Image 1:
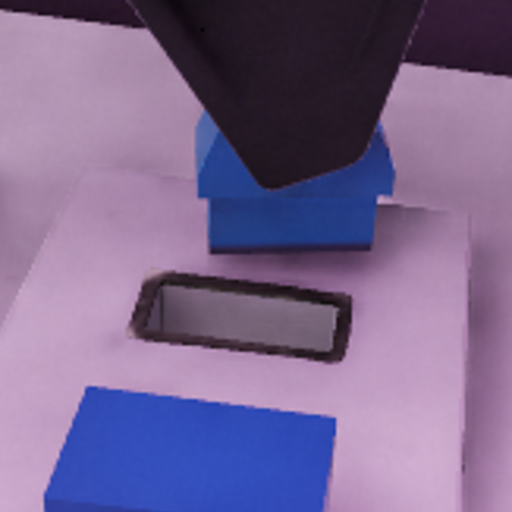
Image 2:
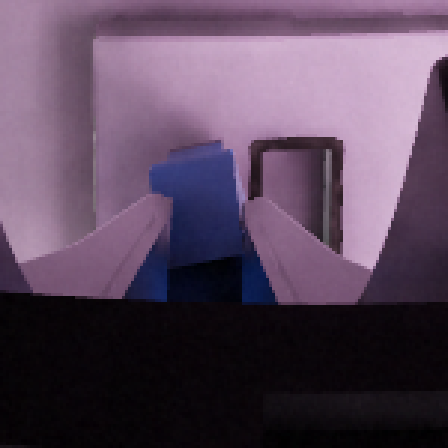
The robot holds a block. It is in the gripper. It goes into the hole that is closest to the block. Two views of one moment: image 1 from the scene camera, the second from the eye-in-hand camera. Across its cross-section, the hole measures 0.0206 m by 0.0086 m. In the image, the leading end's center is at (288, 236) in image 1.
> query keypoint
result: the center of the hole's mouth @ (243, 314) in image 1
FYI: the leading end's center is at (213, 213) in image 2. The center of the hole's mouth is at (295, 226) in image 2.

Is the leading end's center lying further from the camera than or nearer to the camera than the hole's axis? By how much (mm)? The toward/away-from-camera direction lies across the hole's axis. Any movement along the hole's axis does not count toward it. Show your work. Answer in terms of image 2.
Image 2: leading end at (213, 213), hole at (295, 226)
Image 1: leading end at (288, 236), hole at (243, 314)
Let g be the gap along the axis, d the offset away from image 2's camera, and s the offset to the right in image 2
s ≈ -9.6 mm
In image 2 it looks -3.5 mm out along the axis: 0.37 g + 0.93 d + 0.07 s = -3.5
In image 1 it looks 9.2 mm out along the axis: 0.75 g + 0.01 d - 0.66 s = 9.2
Solving: g = 3.9 mm, d = -4.6 mm
Final answer: nearer, 4.6 mm
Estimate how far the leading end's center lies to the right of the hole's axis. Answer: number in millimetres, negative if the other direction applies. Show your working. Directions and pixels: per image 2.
Leading end at (213, 213), hole at (295, 226)
Gap along the axis ≈ 3.8 mm
Pushed straight in, it lands at (213, 202)
Its miss has a component of 78.7 px to the left
Scale that way ≈ 8.16 px/mm
Offset = 78.7 / 8.16 = 9.6 mm
Final answer: -9.6
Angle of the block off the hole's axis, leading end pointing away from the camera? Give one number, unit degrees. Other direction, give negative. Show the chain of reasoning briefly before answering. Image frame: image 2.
Leading end at (213, 213)
20 mm back along its center line: (213, 277)
If it were straight, that would be at (217, 276)
The difference has a component of 0.8 px further from the camera
At about 8.24 px/mm, that's 0.8 / 8.24 = 0.1 mm
Its back end leans asin(0.1 / 20) = 0° that way
Final answer: 0
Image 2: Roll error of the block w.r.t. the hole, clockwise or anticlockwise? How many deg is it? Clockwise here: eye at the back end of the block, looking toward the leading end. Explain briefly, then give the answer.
Across its leading end, its midline runs from (187, 219) to (240, 207)
Matched to the hole, that would run from (186, 213) to (241, 213)
So it's rolled about 14° anticlockwise
Final answer: anticlockwise, 14°
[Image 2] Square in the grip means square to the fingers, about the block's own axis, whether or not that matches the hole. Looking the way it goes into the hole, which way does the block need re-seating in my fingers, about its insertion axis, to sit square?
Clockwise
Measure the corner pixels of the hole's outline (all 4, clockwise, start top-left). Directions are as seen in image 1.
(160, 278), (340, 301), (331, 352), (141, 329)
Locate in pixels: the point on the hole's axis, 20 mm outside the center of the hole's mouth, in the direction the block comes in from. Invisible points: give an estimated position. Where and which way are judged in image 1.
(250, 167)
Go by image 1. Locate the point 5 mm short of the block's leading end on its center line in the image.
(291, 200)
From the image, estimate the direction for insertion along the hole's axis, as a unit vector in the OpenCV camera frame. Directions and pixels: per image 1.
[-0.12, 0.81, 0.57]
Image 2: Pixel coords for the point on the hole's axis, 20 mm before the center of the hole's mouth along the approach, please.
(309, 288)
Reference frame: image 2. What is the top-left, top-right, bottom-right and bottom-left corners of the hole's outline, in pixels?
(261, 150), (331, 148), (329, 298), (260, 300)
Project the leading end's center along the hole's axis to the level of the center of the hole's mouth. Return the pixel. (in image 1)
(287, 261)
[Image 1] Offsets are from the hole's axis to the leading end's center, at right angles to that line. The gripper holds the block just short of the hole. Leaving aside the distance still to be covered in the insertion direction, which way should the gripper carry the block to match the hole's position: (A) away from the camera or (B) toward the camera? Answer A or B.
B
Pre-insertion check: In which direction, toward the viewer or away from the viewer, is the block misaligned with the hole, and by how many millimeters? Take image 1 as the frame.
Away from the viewer, 9.7 mm
